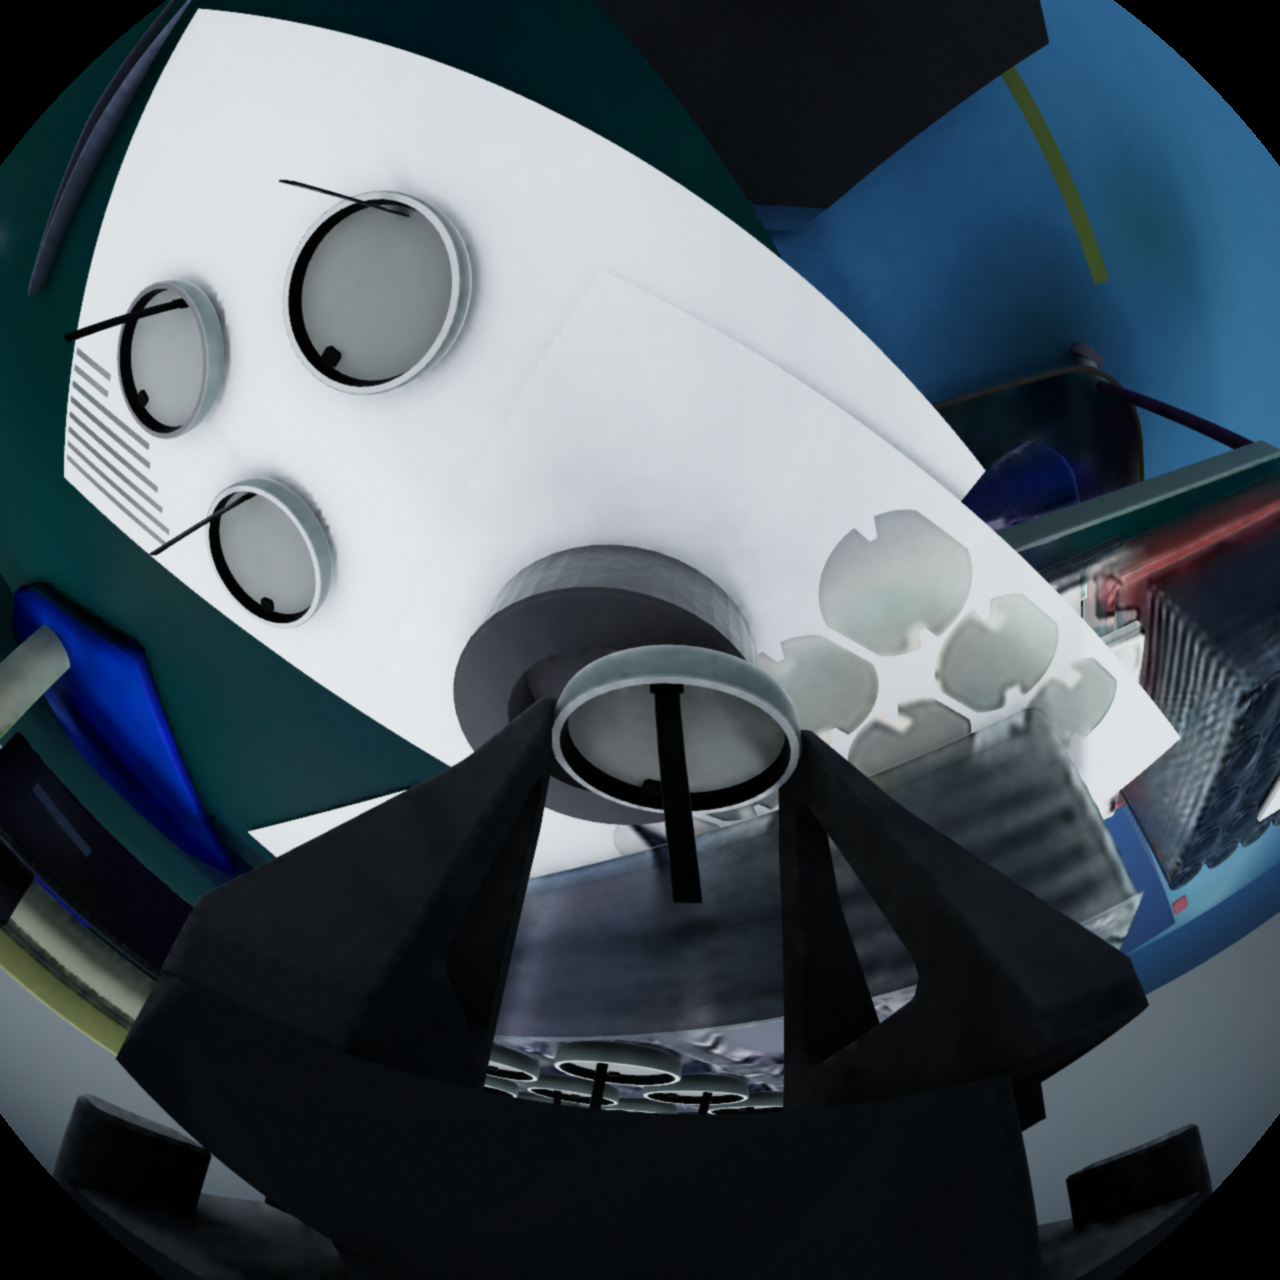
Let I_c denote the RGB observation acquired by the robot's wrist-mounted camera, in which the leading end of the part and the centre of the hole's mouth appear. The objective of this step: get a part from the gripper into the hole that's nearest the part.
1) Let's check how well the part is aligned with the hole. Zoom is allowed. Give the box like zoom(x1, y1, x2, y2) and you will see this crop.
zoom(390, 350, 1040, 1000)
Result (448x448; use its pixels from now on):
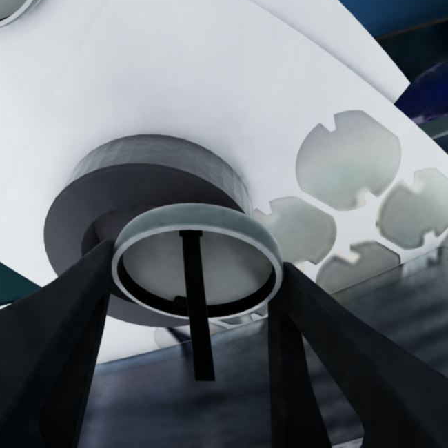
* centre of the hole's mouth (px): (147, 261)
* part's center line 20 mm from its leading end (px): (192, 316)
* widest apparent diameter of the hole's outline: 138 px
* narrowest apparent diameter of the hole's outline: 99 px
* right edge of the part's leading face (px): (274, 264)
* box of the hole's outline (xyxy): [81, 205, 217, 306]
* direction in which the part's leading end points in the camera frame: [0.11, -0.71, 0.70]
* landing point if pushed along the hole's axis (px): (200, 219)
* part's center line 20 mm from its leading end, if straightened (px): (194, 308)
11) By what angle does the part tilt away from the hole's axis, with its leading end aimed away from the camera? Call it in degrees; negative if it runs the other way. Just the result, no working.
-11
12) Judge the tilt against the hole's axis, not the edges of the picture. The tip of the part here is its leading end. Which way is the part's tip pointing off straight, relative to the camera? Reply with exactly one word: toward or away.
toward
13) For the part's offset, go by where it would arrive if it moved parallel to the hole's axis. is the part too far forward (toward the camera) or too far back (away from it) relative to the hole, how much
too far forward, 22 mm
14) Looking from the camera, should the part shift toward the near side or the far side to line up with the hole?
Far side
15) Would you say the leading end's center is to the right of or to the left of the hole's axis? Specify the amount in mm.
16 mm right
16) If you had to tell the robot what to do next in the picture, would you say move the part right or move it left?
I'd say move it left.
